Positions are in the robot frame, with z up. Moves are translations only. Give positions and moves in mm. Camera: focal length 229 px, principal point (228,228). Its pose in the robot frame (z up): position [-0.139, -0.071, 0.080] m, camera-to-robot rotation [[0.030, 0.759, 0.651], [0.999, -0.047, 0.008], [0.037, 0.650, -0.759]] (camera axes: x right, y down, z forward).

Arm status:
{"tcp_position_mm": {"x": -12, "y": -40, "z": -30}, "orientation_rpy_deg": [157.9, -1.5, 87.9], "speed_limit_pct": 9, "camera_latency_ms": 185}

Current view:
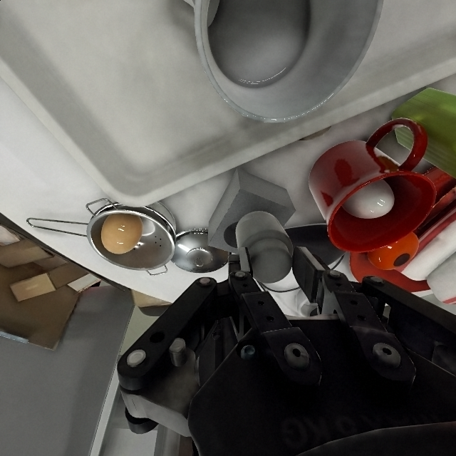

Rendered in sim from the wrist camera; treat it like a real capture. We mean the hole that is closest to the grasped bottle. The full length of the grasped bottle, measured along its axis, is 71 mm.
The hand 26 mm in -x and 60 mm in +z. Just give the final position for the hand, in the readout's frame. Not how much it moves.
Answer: {"x": -38, "y": -40, "z": 30}
